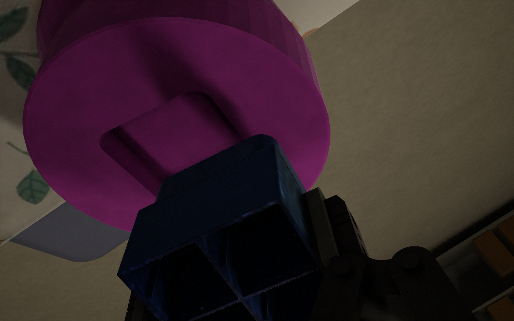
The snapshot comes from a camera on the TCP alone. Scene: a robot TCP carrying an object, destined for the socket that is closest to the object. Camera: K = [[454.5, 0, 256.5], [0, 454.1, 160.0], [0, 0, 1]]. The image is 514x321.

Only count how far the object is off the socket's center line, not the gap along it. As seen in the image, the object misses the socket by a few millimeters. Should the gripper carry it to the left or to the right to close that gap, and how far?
To the left, 27.5 mm

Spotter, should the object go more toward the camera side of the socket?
Yes

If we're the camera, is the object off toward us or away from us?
away from us

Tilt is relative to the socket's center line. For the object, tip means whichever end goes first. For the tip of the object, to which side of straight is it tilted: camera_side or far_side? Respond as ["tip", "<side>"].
["tip", "far_side"]

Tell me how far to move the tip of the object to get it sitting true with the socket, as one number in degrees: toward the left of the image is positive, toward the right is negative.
3°

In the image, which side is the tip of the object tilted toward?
Right

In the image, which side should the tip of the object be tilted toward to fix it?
Left
